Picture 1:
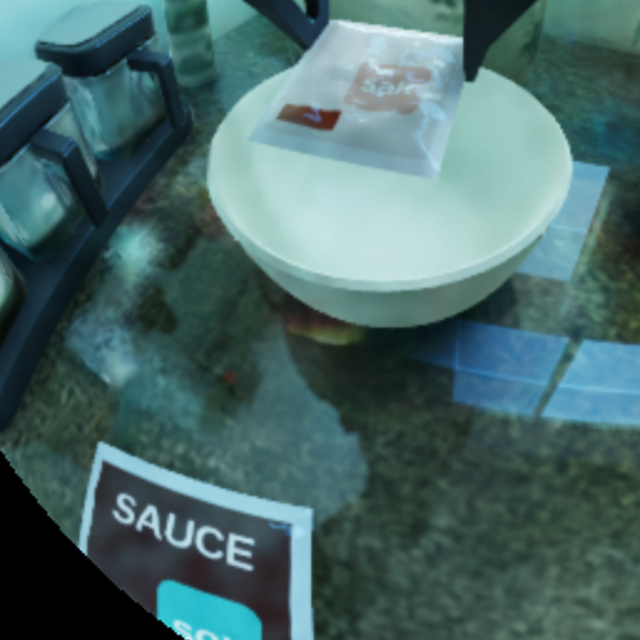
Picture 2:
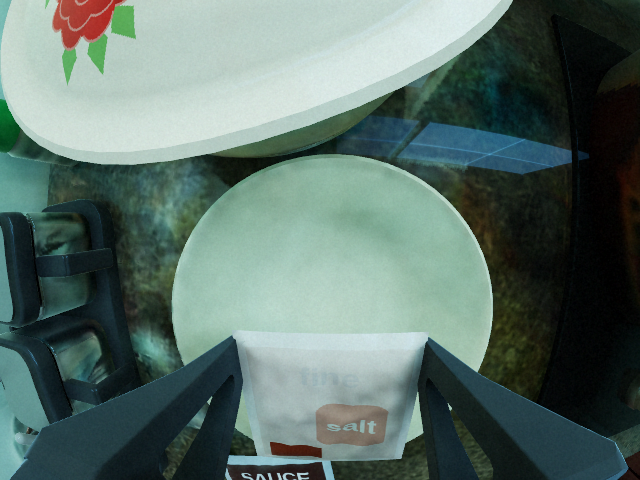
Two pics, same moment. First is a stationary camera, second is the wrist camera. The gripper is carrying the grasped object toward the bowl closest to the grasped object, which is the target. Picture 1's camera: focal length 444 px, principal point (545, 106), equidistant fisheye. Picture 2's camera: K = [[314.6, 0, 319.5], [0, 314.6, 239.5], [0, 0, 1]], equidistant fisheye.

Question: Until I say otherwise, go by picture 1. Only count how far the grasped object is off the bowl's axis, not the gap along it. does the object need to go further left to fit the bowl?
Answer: no

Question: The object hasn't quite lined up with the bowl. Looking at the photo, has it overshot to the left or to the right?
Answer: It has overshot to the left.

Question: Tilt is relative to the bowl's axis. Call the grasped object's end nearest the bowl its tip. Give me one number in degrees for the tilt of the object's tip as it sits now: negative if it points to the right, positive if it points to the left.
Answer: -4.1°

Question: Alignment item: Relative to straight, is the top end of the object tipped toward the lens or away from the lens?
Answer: The top end is tipped 11.2° toward the lens.

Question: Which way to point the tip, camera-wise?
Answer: Toward the camera.

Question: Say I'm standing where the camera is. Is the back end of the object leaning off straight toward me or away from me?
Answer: Toward

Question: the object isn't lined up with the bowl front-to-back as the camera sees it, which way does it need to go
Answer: back, away from the camera
